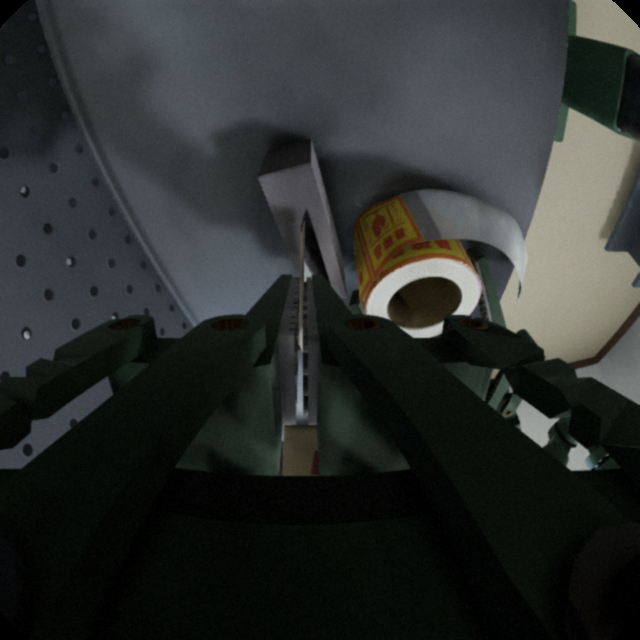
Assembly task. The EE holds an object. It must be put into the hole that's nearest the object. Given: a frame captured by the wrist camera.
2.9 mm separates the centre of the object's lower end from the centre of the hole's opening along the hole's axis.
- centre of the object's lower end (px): (311, 260)
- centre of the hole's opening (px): (311, 253)
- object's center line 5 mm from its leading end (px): (311, 267)
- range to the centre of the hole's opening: 15.2 cm
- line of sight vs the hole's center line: 39°
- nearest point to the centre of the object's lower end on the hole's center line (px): (311, 257)
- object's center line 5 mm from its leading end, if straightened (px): (311, 266)
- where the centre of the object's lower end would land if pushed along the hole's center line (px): (311, 256)

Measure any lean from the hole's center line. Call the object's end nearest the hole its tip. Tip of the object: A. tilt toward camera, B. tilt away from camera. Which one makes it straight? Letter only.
B

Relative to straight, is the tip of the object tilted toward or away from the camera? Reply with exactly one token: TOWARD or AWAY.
TOWARD

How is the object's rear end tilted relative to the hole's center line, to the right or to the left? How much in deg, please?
0°
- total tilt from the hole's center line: 6°
